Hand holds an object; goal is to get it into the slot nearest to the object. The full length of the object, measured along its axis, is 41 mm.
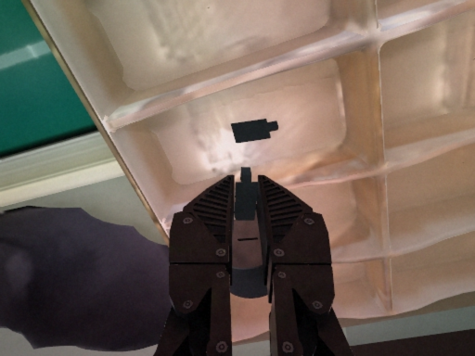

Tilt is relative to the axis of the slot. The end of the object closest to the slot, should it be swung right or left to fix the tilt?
It should be swung right.
